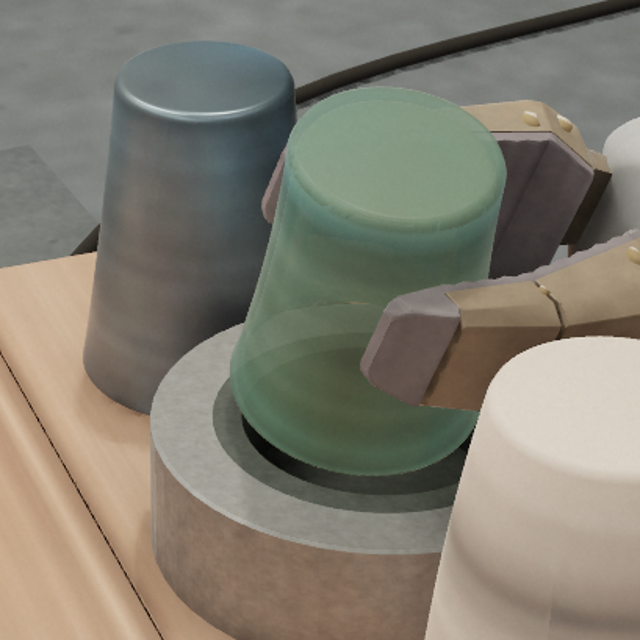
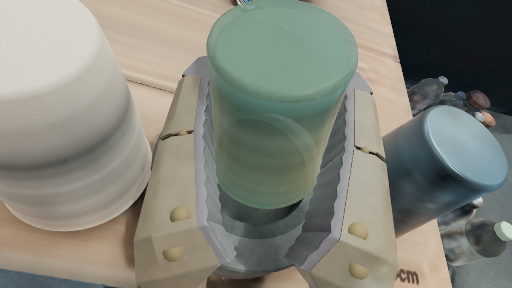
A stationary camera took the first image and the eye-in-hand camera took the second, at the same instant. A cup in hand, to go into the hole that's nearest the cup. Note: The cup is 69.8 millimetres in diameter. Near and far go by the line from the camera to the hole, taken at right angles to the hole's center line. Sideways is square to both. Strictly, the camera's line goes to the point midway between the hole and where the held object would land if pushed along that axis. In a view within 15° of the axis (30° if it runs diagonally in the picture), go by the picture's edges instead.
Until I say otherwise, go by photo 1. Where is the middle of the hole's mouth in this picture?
[375, 417]

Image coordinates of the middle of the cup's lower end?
[354, 384]

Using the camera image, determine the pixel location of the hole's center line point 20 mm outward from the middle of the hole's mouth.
[378, 356]

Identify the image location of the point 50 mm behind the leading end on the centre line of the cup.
[379, 251]

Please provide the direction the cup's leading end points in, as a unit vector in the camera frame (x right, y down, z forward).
[-0.06, 0.74, 0.67]

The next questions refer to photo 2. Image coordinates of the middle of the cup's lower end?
[266, 155]

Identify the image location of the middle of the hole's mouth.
[254, 166]

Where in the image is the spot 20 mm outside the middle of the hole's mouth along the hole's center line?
[264, 151]

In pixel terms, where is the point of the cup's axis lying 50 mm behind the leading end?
[274, 102]

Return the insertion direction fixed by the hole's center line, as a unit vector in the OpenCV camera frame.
[-0.27, 0.49, 0.83]

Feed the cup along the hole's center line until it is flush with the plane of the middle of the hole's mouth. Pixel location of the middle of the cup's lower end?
[262, 161]

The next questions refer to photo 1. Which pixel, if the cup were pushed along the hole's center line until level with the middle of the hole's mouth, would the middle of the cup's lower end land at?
[353, 412]

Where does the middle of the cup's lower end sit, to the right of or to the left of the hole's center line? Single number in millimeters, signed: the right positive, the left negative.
-6.0

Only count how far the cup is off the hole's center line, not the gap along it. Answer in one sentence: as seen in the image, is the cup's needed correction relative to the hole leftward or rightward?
Its needed correction is rightward.

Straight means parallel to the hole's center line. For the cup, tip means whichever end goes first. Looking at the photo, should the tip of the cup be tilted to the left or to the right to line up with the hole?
To the right.

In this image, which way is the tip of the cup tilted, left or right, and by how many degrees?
Left, 6 degrees

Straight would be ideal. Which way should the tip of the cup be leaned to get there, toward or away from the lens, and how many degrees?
Toward the lens, 12°

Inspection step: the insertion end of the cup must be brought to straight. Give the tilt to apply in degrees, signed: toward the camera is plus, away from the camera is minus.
12°

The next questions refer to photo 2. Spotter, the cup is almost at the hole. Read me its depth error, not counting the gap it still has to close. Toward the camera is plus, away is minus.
-5.8 mm

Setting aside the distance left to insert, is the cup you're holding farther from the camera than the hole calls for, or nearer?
Farther
